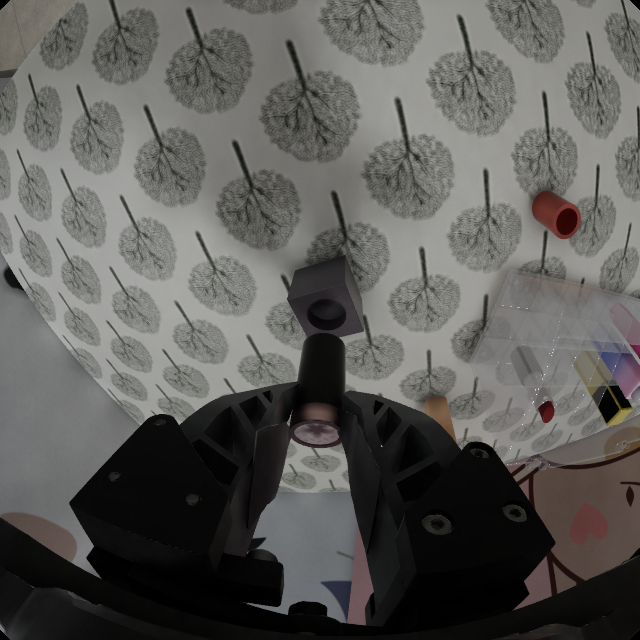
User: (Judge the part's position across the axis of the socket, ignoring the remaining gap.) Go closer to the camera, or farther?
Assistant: Farther.

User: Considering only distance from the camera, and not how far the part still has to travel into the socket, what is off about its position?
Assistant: It is too close to the camera
